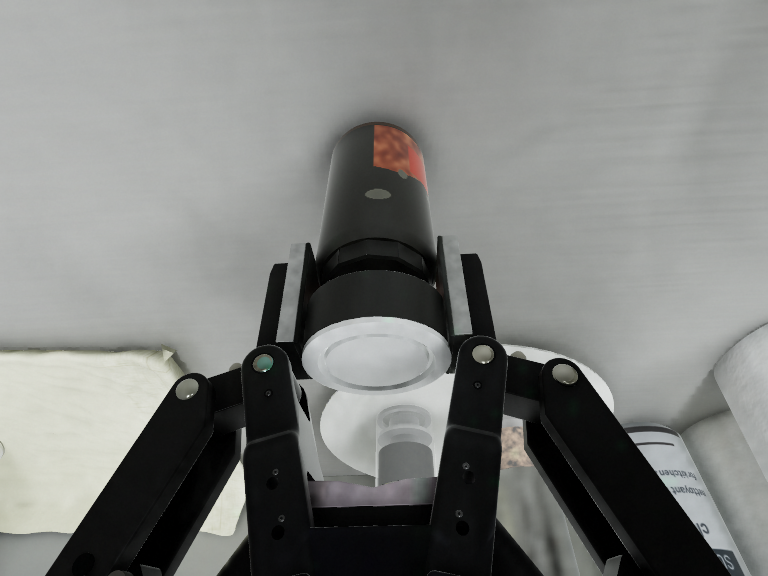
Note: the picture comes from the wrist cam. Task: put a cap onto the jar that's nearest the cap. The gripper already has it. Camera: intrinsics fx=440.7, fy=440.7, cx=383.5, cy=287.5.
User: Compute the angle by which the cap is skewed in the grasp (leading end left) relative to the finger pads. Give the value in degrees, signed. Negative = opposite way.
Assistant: +0.4
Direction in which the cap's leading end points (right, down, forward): [-0.02, -0.79, 0.62]
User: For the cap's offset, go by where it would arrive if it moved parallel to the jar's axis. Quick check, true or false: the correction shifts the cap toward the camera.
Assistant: False
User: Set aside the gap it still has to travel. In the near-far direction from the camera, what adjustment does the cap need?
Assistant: Move it farther from the camera.
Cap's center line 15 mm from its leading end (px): [376, 358]
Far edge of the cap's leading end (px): [375, 349]
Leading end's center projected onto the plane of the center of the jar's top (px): [376, 292]
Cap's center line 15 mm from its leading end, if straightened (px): [376, 355]
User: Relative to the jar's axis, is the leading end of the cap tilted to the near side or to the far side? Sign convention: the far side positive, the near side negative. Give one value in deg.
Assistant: -6.5
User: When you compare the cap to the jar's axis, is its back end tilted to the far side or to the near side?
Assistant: Far side
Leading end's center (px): [376, 314]
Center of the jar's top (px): [376, 296]
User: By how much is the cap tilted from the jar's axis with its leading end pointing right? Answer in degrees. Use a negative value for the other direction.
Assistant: -0.9
